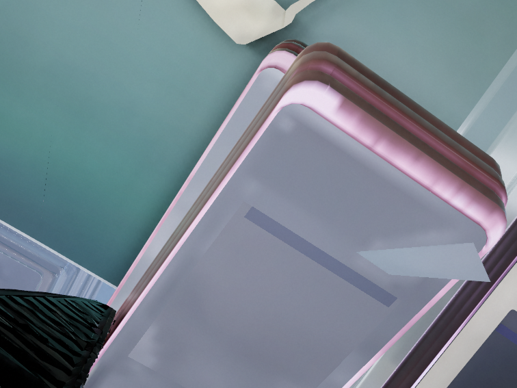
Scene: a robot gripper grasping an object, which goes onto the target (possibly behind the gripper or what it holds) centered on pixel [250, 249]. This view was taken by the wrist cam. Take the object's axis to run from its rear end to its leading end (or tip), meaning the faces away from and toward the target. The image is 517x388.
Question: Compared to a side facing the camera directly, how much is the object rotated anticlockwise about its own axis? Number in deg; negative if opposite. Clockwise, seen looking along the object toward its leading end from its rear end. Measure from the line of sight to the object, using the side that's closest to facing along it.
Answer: -32.0
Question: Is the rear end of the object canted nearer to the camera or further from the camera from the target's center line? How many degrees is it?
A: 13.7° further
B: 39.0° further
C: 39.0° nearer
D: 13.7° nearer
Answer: A
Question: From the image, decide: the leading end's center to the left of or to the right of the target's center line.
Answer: right
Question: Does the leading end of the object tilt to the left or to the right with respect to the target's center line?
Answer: left
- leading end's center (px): [270, 277]
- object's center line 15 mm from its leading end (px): [268, 315]
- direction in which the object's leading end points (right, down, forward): [0.06, -0.41, 0.91]
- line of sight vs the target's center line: 16.8°
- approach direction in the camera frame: [0.09, -0.17, 0.98]
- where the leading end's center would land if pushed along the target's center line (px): [275, 253]
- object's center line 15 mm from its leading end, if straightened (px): [266, 299]
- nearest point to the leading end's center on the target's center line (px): [241, 272]
